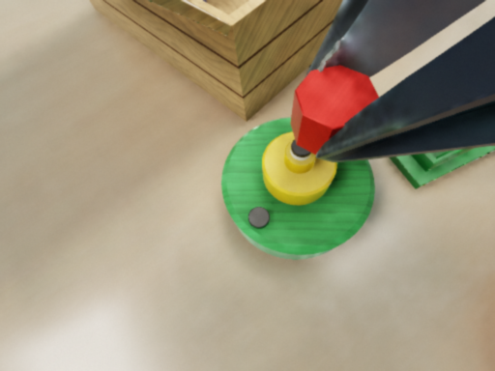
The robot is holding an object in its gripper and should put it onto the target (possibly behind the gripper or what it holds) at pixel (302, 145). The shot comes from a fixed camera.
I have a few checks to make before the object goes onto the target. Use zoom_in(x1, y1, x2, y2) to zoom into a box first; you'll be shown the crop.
zoom_in(270, 70, 370, 170)
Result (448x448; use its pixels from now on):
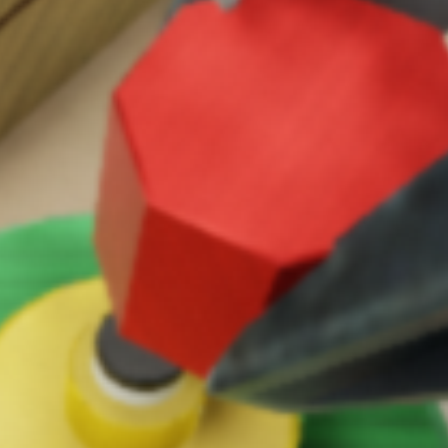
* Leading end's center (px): (243, 264)
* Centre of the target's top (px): (146, 339)
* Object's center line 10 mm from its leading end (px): (278, 166)
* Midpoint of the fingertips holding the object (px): (225, 252)
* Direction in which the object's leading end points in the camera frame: [0.09, 0.38, 0.92]

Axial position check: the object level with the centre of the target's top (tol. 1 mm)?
No
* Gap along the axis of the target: 10 mm
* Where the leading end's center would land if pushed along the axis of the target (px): (216, 342)

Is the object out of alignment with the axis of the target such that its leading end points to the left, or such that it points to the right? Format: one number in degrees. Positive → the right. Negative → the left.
-1
